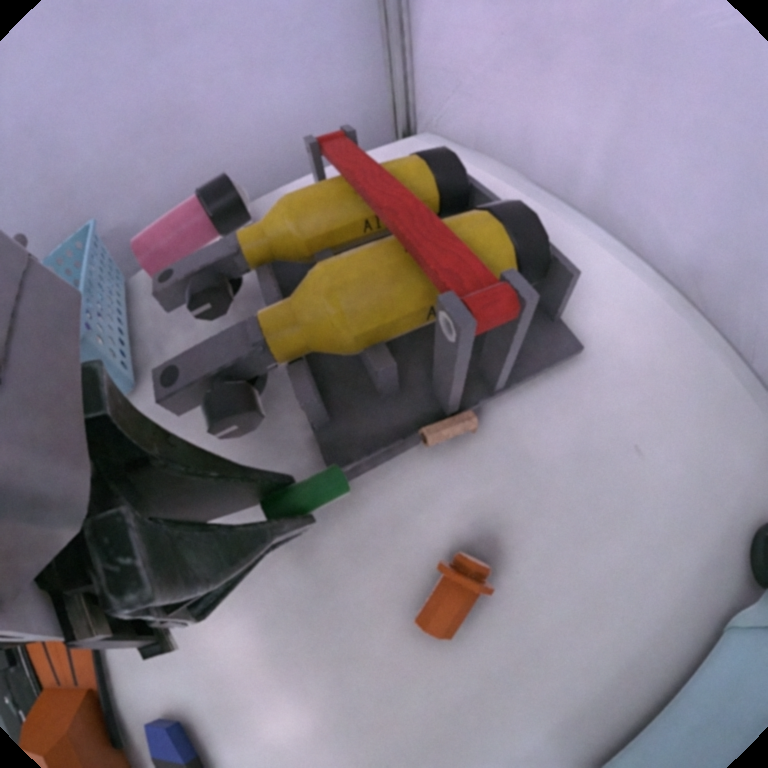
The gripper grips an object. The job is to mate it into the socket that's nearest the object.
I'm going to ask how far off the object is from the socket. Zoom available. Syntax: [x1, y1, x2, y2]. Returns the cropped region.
[350, 380, 450, 480]
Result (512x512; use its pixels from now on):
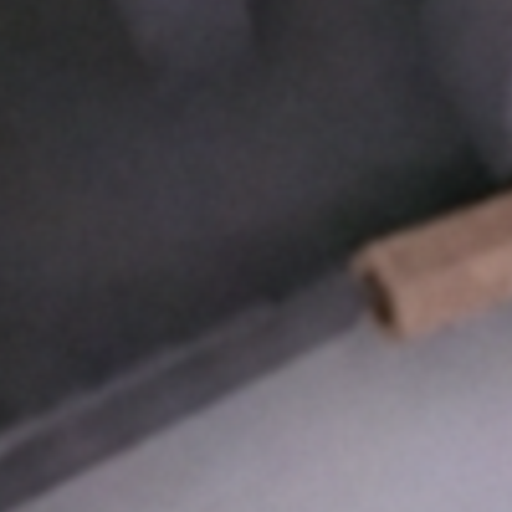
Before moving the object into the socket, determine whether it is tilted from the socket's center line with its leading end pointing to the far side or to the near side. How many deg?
far side, 2 degrees
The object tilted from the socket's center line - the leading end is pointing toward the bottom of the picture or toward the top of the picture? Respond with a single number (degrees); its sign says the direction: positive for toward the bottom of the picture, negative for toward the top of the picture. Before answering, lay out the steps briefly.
Leading end at (368, 289)
30 mm back along its center line: (133, 415)
If it were straight, that would be at (115, 381)
The difference has a component of 38.3 px toward the bottom of the picture
At about 9.62 px/mm, that's 38.3 / 9.62 = 4.0 mm
Its tail end leans asin(4.0 / 30) = 8° that way, so its leading end points toward the top of the picture
Answer: -8
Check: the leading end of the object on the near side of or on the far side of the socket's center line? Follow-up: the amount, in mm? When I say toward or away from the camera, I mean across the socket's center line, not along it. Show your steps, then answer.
Leading end at (368, 289), socket at (377, 297)
Gap along the axis ≈ 1.3 mm
Pushed straight in, it lands at (379, 285)
Its miss has a component of 5.8 px to the near side
Scale that way ≈ 3.4 px/mm
Offset = 5.8 / 3.4 = 1.7 mm
Answer: near side, 1.7 mm
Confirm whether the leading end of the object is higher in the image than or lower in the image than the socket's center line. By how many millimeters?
higher, 1.2 mm
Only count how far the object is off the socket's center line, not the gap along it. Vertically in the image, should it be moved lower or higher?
Lower
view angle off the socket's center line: 68 degrees
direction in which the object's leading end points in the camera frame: [0.85, -0.38, 0.37]
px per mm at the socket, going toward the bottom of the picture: 9.1
